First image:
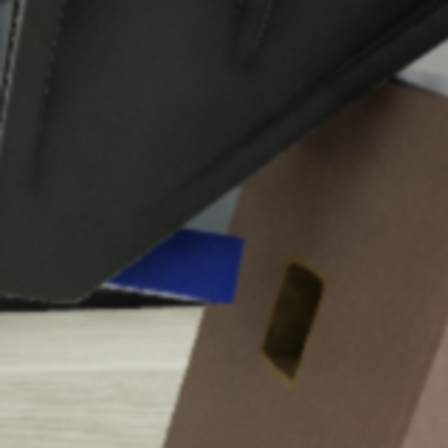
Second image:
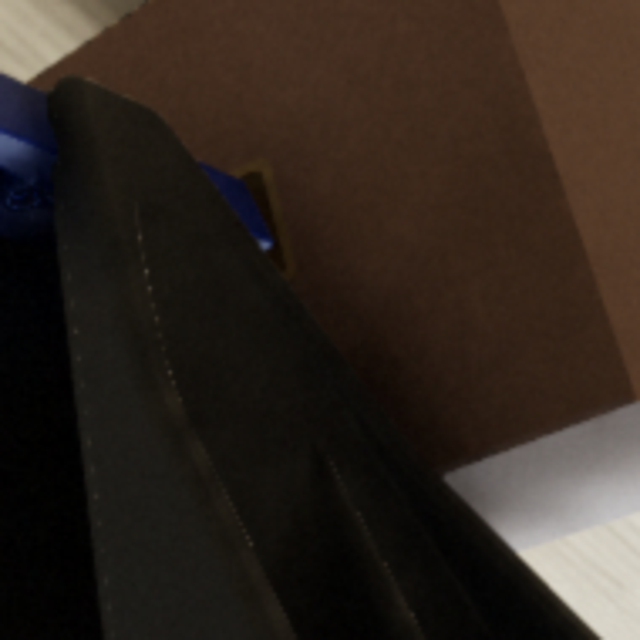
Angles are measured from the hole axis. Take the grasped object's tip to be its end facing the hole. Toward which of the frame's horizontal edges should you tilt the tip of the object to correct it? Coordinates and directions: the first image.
Toward the bottom edge

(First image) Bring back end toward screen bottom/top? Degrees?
Toward screen top, 3.0°

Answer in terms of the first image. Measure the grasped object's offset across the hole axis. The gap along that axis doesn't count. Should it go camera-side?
Yes.

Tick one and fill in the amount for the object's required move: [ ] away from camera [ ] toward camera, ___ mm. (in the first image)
Toward camera, 5.3 mm

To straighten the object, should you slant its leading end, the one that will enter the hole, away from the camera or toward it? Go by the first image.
away

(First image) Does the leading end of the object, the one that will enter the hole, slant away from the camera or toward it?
toward

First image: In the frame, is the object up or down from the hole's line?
It's up from the line in the frame.

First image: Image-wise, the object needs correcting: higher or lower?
Lower
